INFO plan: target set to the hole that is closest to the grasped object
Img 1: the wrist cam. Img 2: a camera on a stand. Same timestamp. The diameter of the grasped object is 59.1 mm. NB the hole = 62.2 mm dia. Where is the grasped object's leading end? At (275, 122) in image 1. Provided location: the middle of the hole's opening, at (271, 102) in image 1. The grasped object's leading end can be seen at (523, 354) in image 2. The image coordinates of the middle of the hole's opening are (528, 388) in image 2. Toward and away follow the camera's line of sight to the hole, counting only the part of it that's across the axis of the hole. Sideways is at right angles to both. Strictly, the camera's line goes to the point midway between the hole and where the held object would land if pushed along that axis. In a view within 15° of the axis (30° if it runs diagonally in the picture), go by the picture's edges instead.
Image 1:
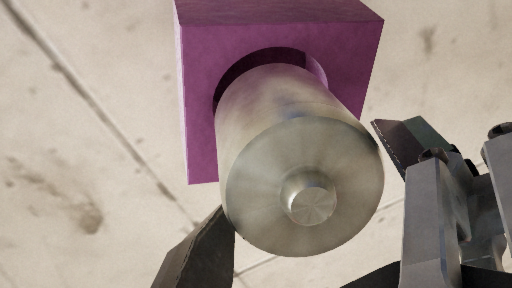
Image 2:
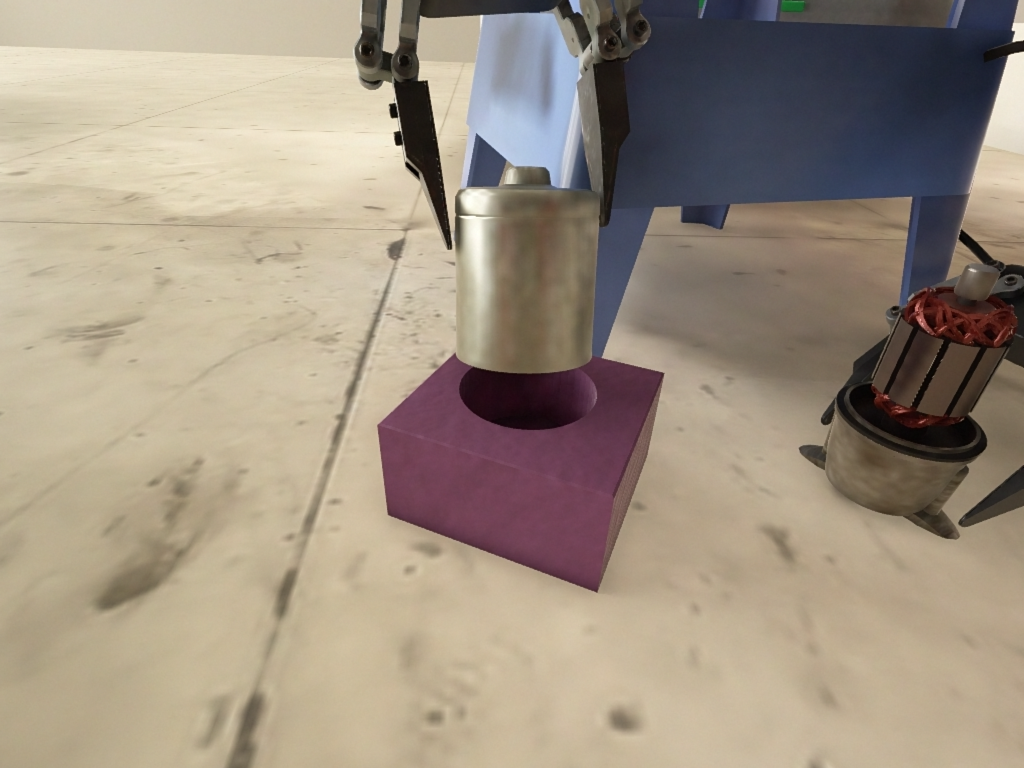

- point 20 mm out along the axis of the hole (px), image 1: (281, 123)
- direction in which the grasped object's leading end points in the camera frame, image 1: [-0.11, -0.40, 0.91]
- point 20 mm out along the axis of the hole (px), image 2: (530, 349)
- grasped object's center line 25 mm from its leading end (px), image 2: (525, 296)
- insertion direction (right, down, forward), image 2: [-0.03, 0.84, 0.54]
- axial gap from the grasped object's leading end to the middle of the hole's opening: 1.75 cm
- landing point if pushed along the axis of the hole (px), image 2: (521, 387)
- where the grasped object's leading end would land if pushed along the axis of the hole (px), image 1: (266, 104)
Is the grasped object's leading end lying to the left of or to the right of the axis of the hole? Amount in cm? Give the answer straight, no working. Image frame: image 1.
0.27 cm left
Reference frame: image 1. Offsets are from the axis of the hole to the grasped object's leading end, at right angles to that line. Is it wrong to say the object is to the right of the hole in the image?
Yes
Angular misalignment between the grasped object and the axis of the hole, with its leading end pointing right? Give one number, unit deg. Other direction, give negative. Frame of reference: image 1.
0
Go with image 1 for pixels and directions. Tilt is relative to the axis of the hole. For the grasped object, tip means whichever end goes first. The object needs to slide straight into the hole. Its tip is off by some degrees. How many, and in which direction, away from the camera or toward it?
15 degrees, away from the camera.
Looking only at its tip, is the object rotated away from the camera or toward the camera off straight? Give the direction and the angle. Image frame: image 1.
Away from the camera, 15°
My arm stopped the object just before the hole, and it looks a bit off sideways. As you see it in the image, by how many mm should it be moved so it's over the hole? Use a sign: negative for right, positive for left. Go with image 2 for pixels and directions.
-2.8 mm
